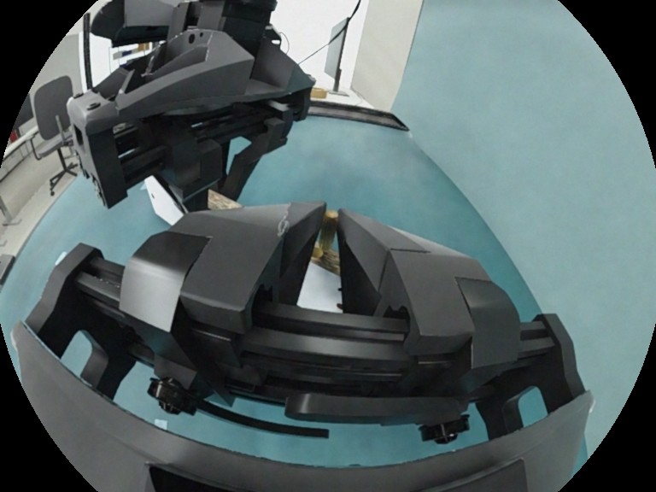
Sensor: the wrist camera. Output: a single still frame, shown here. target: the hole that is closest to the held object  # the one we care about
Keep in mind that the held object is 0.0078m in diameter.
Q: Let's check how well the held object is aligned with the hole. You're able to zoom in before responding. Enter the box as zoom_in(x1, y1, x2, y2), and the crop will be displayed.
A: zoom_in(270, 190, 370, 290)
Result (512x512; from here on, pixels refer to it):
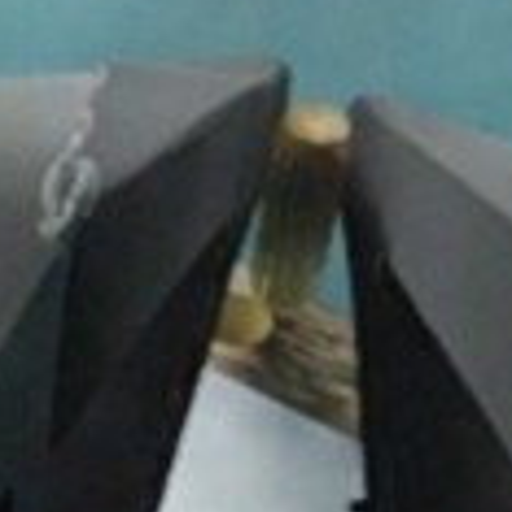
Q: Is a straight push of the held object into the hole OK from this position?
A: No. Shift the held object 5 mm left and 2 mm toward the camera. Then guide it straight in.
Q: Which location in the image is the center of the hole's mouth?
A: (234, 319)
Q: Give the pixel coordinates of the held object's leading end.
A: (281, 296)
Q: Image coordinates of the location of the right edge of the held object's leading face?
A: (314, 303)
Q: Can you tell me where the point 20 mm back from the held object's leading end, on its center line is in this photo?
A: (310, 158)
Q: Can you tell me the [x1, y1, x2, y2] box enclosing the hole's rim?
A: [197, 292, 270, 347]
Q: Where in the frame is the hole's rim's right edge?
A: (270, 326)
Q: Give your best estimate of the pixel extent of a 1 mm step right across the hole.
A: 9.2
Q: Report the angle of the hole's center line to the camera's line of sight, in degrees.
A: 42.4°
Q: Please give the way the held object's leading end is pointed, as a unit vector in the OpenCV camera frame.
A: [-0.15, 0.68, 0.72]
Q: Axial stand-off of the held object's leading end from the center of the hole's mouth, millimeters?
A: 3 mm
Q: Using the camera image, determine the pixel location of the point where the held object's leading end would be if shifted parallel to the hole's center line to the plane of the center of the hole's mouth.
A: (277, 316)
